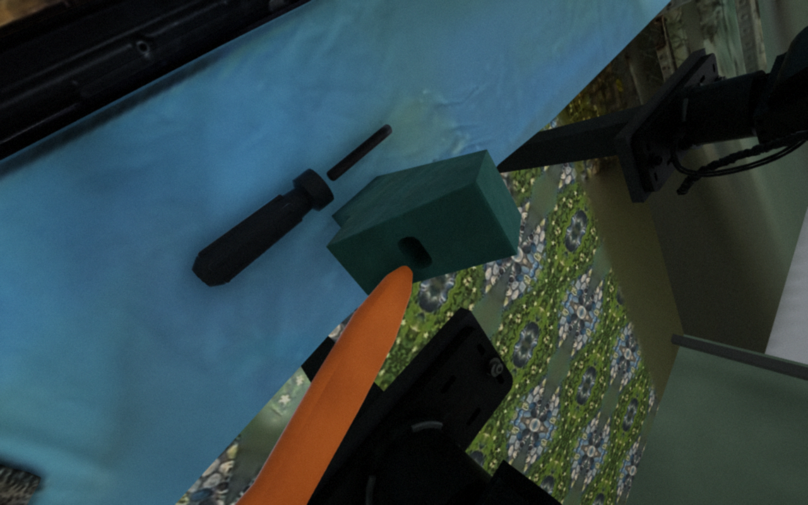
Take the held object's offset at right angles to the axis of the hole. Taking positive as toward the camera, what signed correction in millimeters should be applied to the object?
+4.9 mm
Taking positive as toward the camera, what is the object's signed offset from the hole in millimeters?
-4.9 mm
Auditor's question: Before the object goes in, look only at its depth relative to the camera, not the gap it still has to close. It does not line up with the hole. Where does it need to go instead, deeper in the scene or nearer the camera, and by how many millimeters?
Nearer the camera, 4.9 mm
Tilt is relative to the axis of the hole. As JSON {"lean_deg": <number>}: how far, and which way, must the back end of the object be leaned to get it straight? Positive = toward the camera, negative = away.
{"lean_deg": 4.5}
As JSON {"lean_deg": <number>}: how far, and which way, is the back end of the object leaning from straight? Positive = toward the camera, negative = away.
{"lean_deg": -4.5}
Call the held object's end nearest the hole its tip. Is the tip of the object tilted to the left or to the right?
The tip is tilted to the right.
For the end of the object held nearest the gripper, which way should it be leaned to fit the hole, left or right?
right
